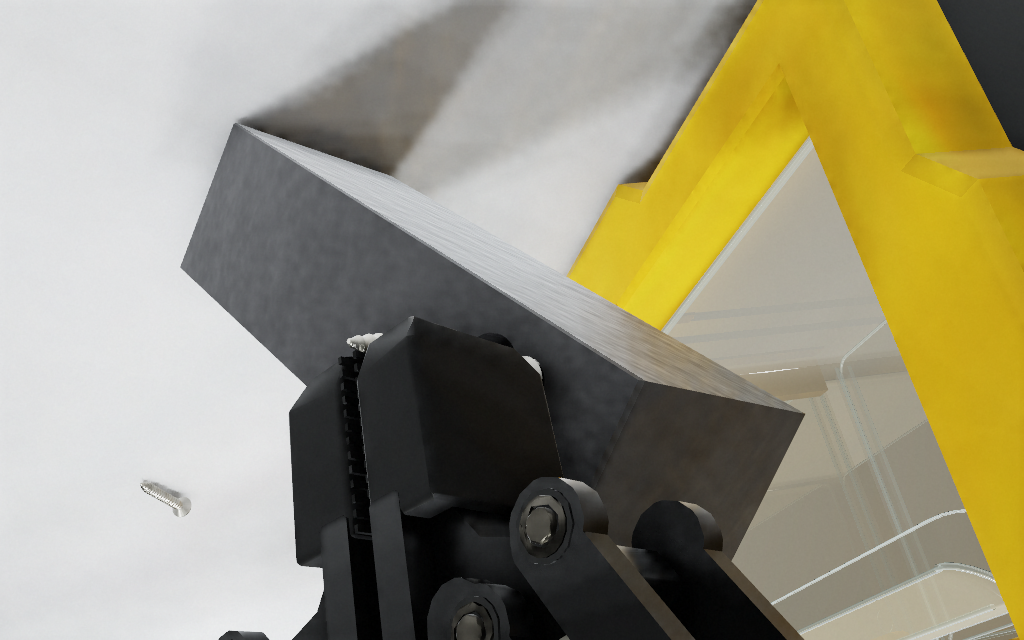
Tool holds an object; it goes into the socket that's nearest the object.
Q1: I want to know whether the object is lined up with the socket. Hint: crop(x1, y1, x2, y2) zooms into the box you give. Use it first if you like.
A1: crop(290, 200, 730, 640)
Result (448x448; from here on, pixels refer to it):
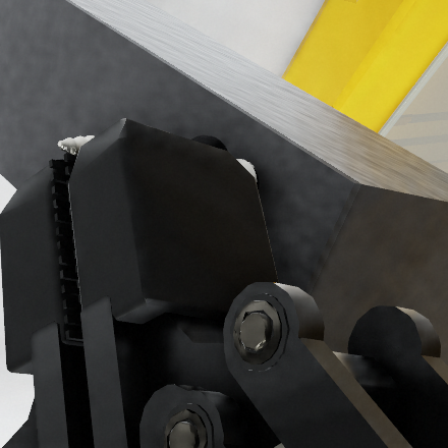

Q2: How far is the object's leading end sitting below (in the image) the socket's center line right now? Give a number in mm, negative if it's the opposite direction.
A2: 0.4

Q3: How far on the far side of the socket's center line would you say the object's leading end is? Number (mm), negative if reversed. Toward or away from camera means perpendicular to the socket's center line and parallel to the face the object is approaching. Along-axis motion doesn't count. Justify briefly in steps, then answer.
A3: Leading end at (237, 188), socket at (200, 178)
Gap along the axis ≈ 0.3 mm
Pushed straight in, it lands at (239, 189)
Its miss has a component of 40.0 px nearer to the camera
Scale that way ≈ 6.23 px/mm
Offset = 40.0 / 6.23 = 6.4 mm
=> -6.4

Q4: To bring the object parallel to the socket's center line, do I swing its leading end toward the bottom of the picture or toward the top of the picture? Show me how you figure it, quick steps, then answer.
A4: Leading end at (237, 188)
20 mm back along its center line: (102, 154)
If it were straight, that would be at (99, 164)
The difference has a component of 10.3 px toward the top of the picture
At about 10.17 px/mm, that's 10.3 / 10.17 = 1.0 mm
Its back end leans asin(1.0 / 20) = 3° that way, so its leading end points toward the bottom of the picture
=> up

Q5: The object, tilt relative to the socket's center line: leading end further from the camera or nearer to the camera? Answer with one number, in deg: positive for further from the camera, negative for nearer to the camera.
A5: 0
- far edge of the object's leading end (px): (216, 185)
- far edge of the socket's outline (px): (170, 173)
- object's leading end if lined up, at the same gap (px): (198, 178)
